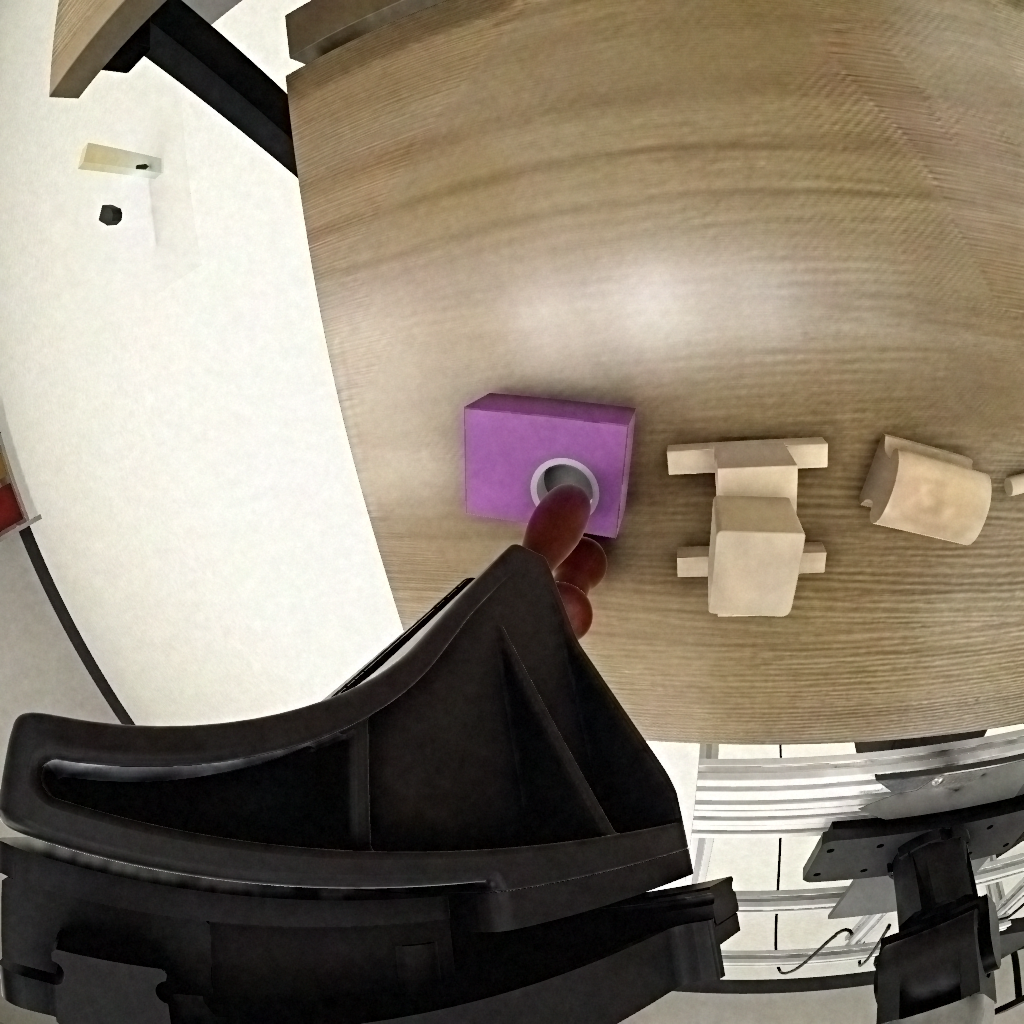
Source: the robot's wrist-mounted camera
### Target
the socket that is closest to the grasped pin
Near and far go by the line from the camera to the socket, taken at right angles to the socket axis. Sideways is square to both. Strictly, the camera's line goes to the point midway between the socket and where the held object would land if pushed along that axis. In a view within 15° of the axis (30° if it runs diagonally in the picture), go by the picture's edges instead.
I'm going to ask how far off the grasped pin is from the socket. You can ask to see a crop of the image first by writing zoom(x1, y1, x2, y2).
zoom(480, 400, 640, 560)
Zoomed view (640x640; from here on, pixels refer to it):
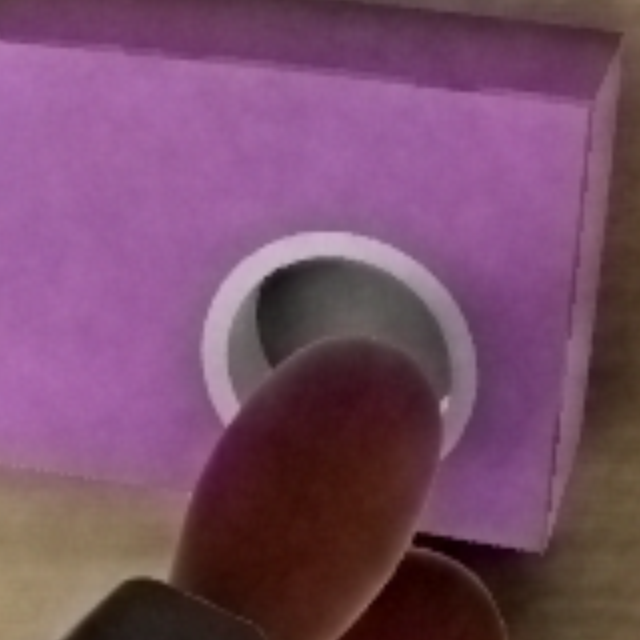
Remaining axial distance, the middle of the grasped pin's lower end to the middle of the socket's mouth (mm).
9 mm
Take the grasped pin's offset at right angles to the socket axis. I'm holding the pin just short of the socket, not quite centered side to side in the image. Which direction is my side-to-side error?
Rightward.
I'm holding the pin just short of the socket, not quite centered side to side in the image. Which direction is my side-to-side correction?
Leftward.
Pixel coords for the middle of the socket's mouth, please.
(337, 366)
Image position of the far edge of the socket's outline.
(286, 454)
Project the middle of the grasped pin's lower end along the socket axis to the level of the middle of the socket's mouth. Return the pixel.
(377, 379)
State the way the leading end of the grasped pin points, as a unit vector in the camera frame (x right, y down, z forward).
[0.32, -0.41, 0.85]
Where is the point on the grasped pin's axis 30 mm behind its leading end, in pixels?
(276, 559)
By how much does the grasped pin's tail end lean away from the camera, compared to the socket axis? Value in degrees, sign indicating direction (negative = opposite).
0
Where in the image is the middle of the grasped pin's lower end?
(358, 413)
